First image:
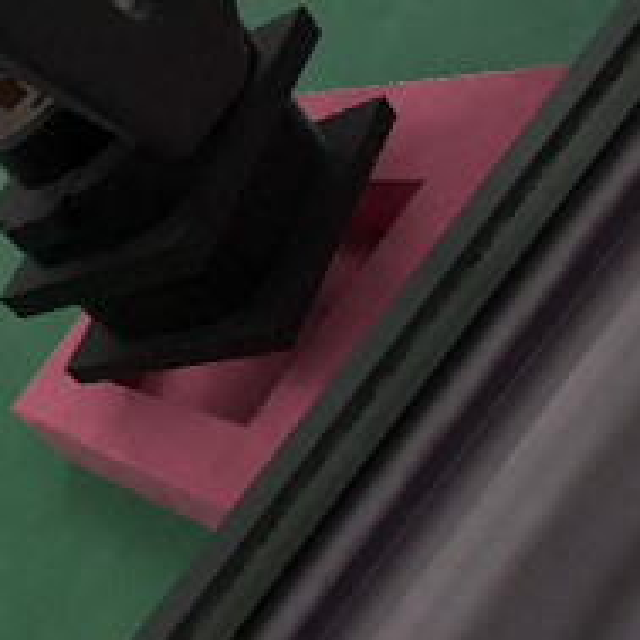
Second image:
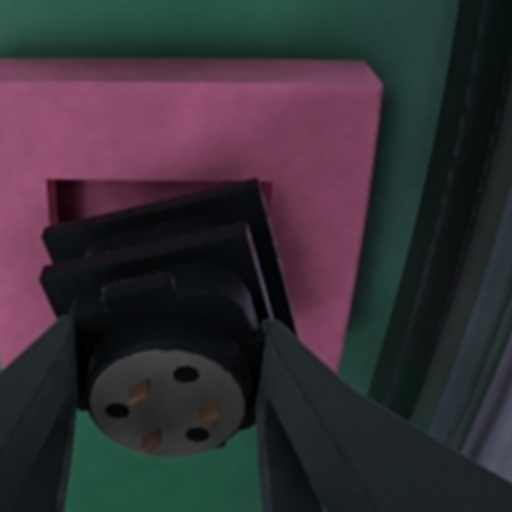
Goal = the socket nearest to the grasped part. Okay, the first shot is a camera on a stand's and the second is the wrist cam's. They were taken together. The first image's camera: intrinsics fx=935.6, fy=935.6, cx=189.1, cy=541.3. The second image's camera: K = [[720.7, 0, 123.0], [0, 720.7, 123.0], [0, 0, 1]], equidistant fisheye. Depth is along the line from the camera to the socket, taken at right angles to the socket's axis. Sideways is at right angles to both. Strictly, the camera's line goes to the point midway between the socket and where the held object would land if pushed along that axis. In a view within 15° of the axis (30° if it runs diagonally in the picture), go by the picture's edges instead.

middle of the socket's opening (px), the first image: [236, 286]
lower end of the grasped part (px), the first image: [228, 259]
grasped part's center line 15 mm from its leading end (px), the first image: [163, 184]
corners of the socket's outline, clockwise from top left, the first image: [228, 180], [425, 179], [246, 427], [83, 373]
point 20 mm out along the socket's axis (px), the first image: [156, 190]
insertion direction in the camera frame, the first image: [0.59, 0.51, 0.62]
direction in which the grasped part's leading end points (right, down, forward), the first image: [0.62, 0.51, 0.59]
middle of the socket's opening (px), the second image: [158, 268]
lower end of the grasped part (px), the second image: [176, 285]
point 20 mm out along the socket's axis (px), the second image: [156, 327]
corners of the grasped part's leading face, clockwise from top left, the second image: [43, 226], [257, 176], [298, 336], [108, 373]
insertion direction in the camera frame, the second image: [0.06, -0.39, 0.92]
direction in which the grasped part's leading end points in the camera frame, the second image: [0.10, -0.39, 0.91]
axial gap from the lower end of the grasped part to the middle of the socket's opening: 6.2 mm
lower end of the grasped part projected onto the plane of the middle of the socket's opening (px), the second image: [176, 268]
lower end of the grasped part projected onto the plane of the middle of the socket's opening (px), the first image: [251, 288]

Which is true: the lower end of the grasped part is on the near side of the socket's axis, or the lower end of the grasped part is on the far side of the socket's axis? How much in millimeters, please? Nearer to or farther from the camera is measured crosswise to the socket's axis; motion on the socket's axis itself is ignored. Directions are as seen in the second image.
0.1 mm to the near side

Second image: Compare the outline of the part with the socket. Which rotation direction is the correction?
Clockwise

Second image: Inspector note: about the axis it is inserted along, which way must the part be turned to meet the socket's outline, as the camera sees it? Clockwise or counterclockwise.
clockwise

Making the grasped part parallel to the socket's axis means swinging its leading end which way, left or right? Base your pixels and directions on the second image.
left

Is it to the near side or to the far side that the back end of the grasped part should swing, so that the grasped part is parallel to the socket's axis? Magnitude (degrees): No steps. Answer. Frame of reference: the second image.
1 degree to the near side

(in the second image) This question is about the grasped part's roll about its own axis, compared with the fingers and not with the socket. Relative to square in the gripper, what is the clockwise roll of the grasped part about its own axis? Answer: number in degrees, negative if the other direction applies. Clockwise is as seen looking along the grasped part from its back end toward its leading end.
-18

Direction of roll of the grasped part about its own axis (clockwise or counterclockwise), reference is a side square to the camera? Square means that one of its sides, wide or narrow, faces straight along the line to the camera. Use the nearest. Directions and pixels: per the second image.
counterclockwise
